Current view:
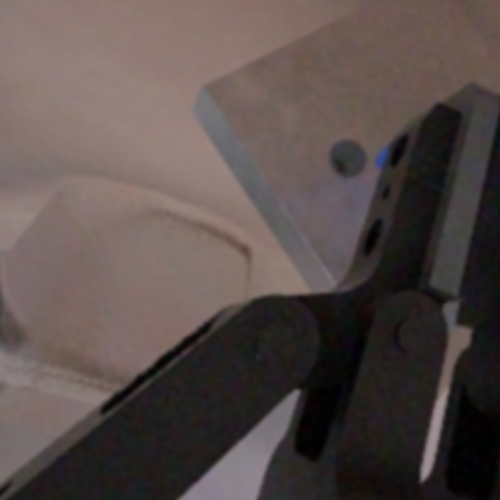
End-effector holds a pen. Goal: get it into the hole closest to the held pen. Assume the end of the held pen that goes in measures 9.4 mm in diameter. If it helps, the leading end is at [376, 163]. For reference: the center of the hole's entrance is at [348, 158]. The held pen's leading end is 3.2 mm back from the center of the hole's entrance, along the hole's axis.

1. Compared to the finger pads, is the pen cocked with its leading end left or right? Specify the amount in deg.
Can't tell exactly from this view: somewhere between 20° left and 9° right. I'd look again from closer, or from another side.
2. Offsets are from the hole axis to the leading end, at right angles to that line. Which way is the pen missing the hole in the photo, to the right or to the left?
It's missing it to the right.
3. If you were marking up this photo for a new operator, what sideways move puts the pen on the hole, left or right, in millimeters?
Left, 8.1 mm
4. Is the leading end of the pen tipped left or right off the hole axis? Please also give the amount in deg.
Unclear from this view: somewhere between 8° left and 21° right. A closer look or another angle would help.
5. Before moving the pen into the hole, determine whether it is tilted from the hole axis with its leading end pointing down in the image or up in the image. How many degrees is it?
Can't tell exactly from this view: probably between 16° up and 13° down. I'd look again from closer, or from another side.
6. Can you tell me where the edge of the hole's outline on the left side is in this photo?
[329, 155]
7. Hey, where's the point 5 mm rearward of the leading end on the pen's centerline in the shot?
[382, 162]
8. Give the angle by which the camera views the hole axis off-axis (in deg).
25°
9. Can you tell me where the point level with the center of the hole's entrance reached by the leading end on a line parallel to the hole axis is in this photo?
[373, 166]
